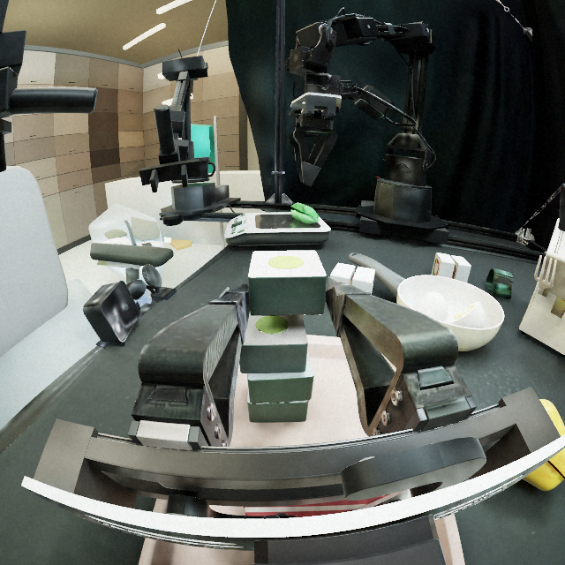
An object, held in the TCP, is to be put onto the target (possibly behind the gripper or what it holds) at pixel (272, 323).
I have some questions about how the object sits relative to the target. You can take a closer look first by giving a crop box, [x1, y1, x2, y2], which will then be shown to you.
[190, 220, 370, 400]
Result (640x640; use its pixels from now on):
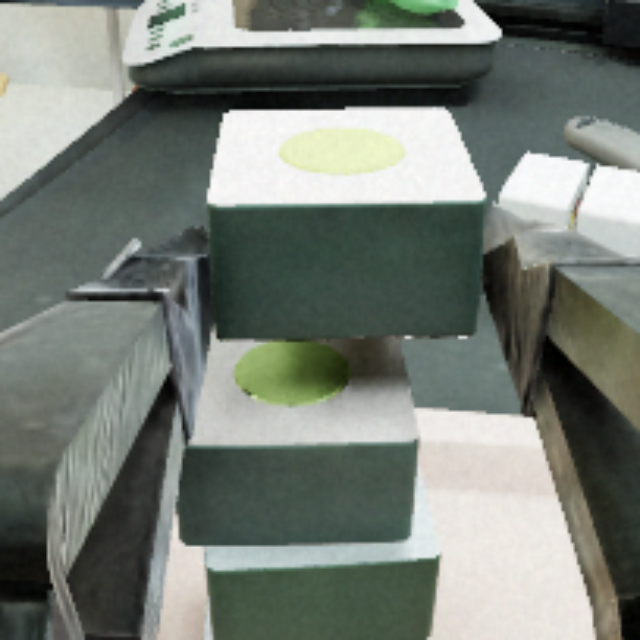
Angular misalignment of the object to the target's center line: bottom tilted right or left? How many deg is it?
right, 0.7 deg
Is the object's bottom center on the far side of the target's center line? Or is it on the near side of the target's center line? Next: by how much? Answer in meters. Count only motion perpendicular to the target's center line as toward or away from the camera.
far side, 0.0035 m
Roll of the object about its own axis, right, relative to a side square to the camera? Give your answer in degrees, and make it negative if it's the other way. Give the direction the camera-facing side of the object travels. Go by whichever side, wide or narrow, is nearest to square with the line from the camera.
2.6
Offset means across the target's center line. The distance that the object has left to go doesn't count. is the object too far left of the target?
no
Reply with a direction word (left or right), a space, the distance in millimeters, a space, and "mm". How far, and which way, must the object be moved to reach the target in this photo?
left 7.6 mm
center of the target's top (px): (292, 369)
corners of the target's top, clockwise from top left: (184, 310), (396, 307), (423, 439), (165, 444)
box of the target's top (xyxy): [165, 307, 423, 444]
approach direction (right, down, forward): [-0.01, 0.90, 0.44]
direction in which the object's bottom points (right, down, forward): [0.00, 0.90, 0.43]
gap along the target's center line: 0.0146 m
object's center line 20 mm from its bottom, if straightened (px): (343, 158)
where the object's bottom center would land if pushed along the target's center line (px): (340, 357)
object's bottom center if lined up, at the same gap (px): (291, 289)
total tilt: 0.9 deg
